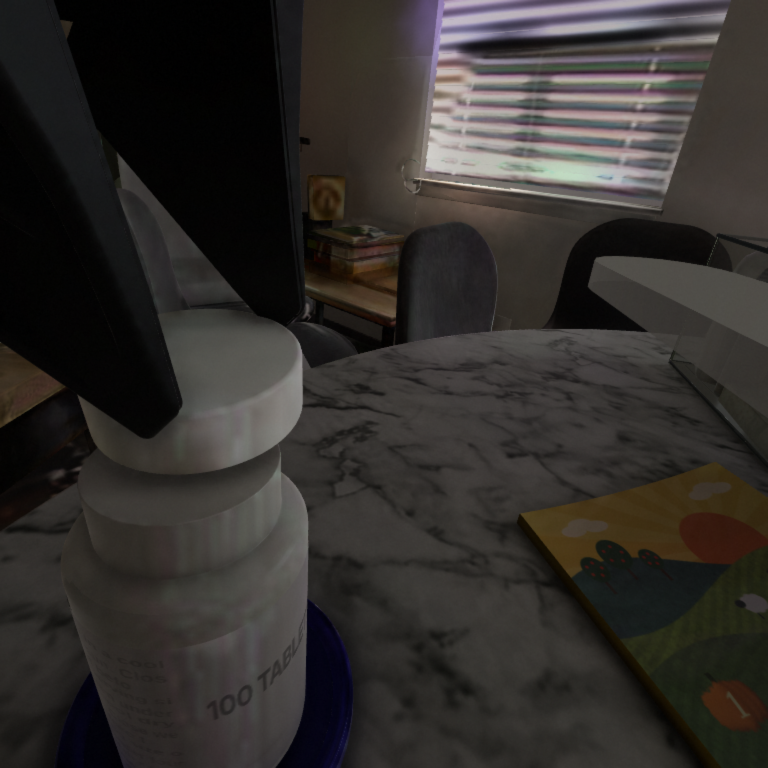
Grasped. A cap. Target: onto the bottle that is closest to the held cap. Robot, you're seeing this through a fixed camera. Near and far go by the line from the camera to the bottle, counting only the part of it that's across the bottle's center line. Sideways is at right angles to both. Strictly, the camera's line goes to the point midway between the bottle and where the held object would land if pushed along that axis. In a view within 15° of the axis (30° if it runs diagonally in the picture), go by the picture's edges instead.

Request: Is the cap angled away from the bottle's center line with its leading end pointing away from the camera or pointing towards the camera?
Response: away
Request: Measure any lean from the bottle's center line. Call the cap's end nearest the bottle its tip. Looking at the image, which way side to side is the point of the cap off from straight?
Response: Right
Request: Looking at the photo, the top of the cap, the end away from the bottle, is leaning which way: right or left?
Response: left
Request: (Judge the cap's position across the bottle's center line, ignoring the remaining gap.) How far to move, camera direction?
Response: 12.6 mm toward the camera.
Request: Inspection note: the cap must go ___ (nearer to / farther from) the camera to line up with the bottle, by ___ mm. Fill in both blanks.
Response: Nearer to, 12.6 mm
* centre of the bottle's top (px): [185, 458]
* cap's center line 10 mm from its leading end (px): [196, 370]
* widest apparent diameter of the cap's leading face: 214 px
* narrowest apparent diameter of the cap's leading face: 116 px
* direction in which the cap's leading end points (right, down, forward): [-0.07, 0.82, 0.56]
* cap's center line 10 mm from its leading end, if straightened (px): [199, 368]
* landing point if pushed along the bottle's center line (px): [205, 425]
